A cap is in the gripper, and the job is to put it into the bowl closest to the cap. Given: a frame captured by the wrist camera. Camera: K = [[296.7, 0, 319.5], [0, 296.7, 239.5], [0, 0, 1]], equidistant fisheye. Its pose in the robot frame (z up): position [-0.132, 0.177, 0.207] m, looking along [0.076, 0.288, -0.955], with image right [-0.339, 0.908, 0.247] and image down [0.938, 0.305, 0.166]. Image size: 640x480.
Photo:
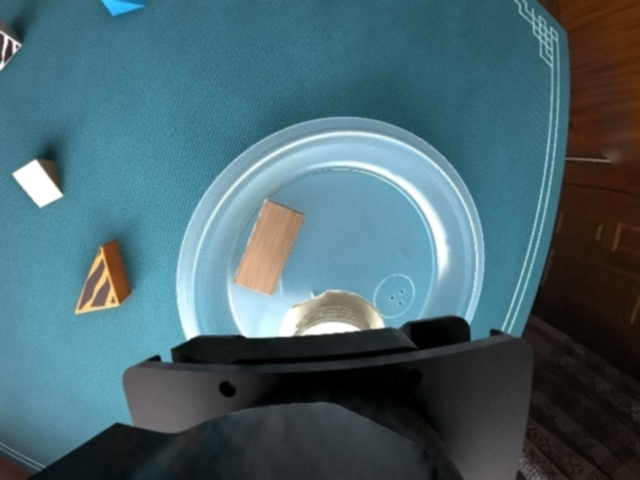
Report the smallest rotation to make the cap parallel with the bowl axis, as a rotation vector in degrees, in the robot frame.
[-14, -7, 0]

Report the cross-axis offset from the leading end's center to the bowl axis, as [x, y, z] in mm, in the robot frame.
[-23.6, 16.3, 0.0]

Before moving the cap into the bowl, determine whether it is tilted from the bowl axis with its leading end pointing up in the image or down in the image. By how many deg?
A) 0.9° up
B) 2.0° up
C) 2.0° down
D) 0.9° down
B

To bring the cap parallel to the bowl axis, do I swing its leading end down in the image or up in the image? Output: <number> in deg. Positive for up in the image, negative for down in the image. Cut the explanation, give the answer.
-2.0

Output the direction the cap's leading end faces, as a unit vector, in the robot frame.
[-0.13, 0.24, -0.96]

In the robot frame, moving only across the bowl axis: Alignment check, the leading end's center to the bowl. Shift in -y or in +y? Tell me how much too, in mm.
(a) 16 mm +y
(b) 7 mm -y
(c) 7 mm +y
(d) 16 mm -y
a

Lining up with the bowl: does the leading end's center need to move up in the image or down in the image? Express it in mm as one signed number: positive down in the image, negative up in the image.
-16

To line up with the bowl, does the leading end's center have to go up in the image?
yes

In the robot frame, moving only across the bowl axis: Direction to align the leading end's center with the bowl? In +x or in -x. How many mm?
-x, 24 mm
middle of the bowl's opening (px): [358, 297]
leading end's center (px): [332, 338]
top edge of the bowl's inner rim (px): [360, 133]
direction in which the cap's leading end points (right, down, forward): [0.02, -0.21, 0.98]
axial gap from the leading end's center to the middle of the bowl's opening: 21 mm
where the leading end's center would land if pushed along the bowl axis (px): [323, 323]
